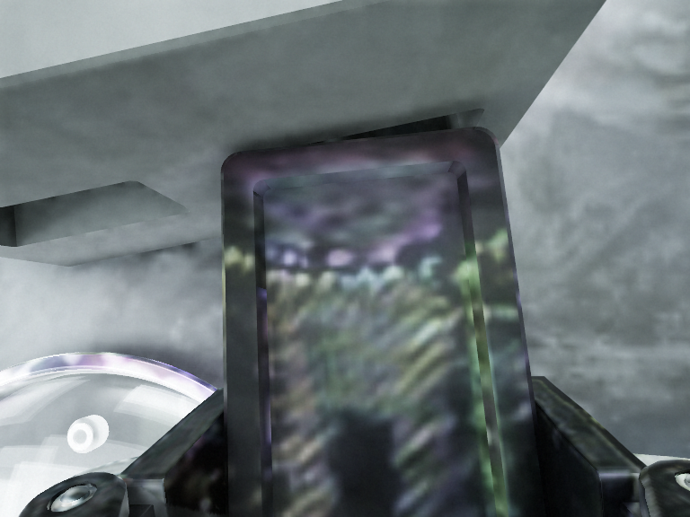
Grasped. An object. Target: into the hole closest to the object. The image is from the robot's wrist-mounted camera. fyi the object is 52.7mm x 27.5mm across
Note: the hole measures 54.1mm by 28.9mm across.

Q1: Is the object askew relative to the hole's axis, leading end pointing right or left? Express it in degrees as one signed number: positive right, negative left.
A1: +6

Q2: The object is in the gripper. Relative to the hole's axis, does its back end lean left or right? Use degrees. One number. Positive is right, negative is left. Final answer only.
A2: -6

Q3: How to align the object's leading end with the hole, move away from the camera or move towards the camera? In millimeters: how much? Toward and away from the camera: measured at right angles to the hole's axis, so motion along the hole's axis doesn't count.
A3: away, 7.3 mm

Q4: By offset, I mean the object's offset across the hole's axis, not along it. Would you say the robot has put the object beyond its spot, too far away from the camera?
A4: No

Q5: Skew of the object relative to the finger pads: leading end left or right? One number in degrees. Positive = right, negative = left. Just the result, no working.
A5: -1

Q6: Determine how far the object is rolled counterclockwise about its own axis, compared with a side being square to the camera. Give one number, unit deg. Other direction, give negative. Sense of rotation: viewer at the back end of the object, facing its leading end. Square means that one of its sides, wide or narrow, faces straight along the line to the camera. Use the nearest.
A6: +2

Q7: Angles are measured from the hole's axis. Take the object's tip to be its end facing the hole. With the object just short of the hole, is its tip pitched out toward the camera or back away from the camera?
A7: Back away from the camera

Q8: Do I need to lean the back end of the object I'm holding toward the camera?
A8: No.

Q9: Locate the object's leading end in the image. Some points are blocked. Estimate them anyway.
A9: x=359, y=165

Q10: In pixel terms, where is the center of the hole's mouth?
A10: x=357, y=159

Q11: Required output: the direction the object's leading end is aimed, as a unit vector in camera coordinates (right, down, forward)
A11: [-0.06, -0.98, 0.18]

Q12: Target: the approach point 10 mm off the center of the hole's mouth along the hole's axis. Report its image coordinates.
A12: x=364, y=199

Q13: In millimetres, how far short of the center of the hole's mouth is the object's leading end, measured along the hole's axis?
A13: 4.0 mm

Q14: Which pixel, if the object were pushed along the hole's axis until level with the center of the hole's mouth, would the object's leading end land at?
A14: x=355, y=147
